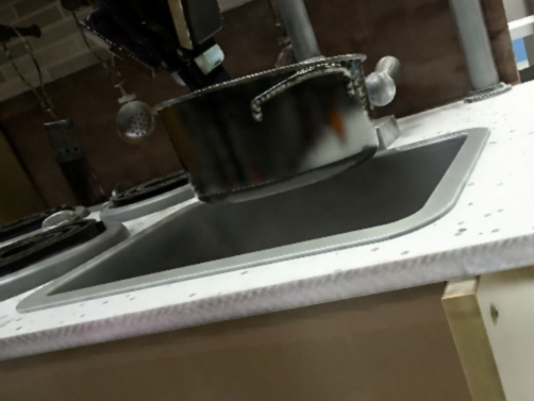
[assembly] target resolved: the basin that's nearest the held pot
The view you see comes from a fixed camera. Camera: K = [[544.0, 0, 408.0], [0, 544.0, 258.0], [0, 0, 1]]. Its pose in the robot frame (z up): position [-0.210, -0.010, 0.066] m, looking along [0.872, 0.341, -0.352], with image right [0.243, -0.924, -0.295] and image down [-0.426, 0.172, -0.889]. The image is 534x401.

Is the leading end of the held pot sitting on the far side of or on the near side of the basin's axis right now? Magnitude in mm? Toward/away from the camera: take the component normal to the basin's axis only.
Can't tell exactly from this view: somewhere between 16.0 mm to the far side and 30.0 mm to the far side. A closer look or another angle would help.

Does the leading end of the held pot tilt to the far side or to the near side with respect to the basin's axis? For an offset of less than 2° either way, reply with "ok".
Near side

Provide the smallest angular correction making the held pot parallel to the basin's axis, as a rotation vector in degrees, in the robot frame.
[-1, -5, 0]

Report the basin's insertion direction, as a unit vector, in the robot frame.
[0.00, 0.00, -1.00]

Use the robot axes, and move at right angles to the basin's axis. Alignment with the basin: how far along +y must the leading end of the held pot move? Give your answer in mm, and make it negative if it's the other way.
3.7

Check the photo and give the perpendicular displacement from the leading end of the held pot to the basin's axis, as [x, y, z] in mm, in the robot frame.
[-27.5, 3.7, 0.0]

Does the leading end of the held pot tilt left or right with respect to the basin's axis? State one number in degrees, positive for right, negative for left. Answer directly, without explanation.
-3.8

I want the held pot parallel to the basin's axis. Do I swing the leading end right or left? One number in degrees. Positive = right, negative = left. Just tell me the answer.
3.8
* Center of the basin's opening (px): [272, 206]
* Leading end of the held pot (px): [293, 180]
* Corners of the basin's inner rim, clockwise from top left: [31, 299], [199, 201], [472, 130], [416, 217]
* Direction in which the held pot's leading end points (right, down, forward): [0.25, 0.93, 0.29]
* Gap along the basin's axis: 7.1 mm
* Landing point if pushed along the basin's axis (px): [297, 190]
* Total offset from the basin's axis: 27.8 mm
